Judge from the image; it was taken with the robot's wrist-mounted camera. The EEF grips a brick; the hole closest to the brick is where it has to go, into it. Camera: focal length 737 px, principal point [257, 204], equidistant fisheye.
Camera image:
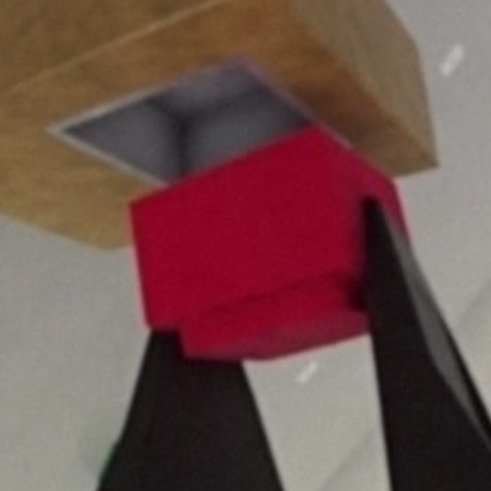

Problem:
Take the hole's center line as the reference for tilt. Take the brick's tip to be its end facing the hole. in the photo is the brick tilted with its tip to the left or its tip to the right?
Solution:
left

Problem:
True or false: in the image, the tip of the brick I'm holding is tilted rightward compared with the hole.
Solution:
False

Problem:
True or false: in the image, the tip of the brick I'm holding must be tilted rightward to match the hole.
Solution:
True

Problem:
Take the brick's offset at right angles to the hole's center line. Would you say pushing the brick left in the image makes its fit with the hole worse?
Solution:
No

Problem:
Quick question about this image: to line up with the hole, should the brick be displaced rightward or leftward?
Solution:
It should be displaced leftward.

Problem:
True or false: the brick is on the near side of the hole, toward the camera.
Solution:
False
